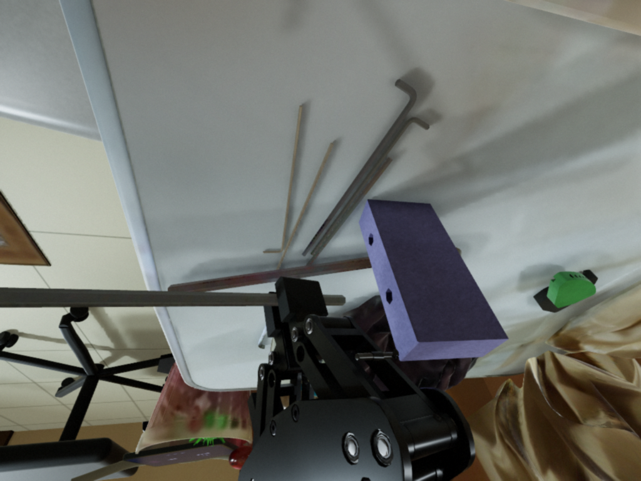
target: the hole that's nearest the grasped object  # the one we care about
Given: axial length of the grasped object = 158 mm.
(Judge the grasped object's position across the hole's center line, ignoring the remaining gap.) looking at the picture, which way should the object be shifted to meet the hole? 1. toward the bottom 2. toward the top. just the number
2
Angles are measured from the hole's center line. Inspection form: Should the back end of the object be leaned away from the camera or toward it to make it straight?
The back end should be leaned 24° away from the camera.
